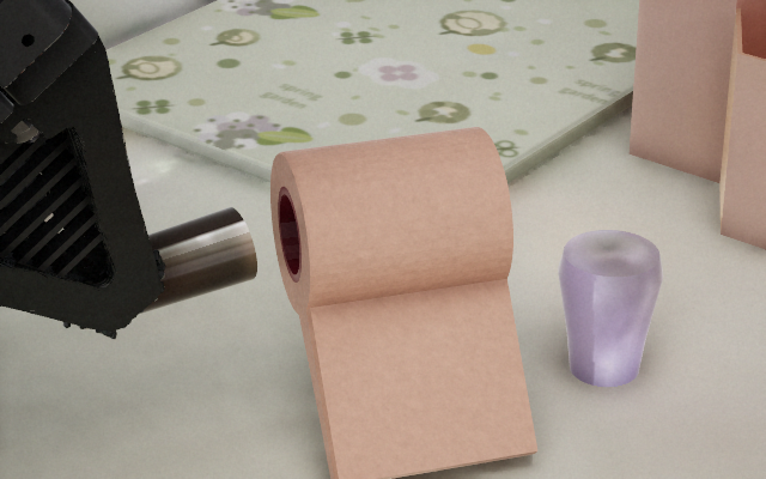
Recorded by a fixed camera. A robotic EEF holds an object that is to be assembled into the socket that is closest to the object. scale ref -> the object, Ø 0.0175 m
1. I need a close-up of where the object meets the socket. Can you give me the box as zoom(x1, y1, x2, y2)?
zoom(130, 130, 320, 320)
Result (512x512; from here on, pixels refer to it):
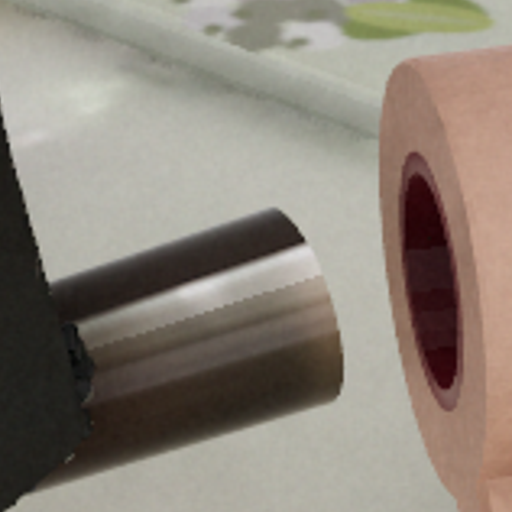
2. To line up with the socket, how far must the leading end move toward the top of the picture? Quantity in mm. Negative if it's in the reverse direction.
0.5
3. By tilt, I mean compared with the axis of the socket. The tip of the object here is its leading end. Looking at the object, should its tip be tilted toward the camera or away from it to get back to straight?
toward
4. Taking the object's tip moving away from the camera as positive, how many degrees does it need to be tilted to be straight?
-8°
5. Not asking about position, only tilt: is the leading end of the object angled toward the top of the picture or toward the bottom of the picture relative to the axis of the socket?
up
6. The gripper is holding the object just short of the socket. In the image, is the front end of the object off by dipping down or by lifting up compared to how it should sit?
up
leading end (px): (298, 305)
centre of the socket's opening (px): (430, 281)
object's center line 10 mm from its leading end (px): (191, 340)
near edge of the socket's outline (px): (453, 278)
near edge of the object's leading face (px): (331, 298)
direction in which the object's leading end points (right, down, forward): [0.88, -0.29, 0.38]
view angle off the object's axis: 72°
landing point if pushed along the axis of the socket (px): (431, 287)
